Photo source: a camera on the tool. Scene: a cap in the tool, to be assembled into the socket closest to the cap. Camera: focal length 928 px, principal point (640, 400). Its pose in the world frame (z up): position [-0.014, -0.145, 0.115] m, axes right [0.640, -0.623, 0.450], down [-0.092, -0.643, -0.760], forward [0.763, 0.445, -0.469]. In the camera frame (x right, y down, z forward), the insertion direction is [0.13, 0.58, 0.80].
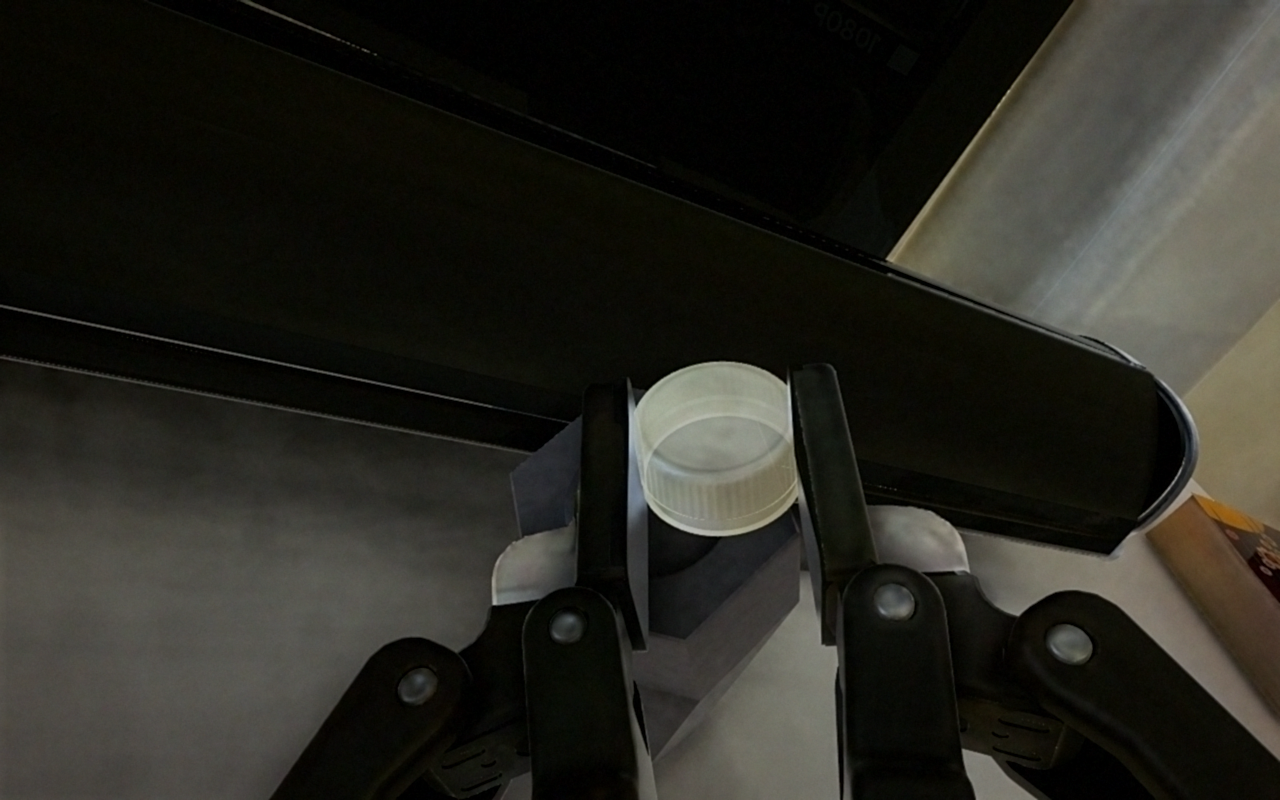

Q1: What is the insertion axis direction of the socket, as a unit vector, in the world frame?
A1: [0.64, -0.10, -0.76]
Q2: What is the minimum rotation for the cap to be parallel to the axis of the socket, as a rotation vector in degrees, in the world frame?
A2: [6, -6, 6]
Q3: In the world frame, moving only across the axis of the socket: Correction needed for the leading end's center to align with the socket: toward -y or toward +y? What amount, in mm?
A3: 7.0 mm +y
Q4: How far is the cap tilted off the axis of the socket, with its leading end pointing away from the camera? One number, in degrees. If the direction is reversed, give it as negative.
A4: -10
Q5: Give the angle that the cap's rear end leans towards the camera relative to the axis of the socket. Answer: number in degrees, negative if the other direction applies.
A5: -10
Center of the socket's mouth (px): (647, 500)
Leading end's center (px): (721, 471)
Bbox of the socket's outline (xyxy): [564, 430, 732, 578]
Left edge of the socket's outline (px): (564, 515)
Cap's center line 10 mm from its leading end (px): (716, 428)
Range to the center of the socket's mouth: 15.8 cm
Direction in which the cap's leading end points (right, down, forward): [0.14, 0.71, 0.69]
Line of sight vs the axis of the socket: 30 degrees
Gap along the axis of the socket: 5.9 mm
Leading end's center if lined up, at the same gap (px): (643, 482)
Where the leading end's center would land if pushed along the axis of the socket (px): (723, 489)
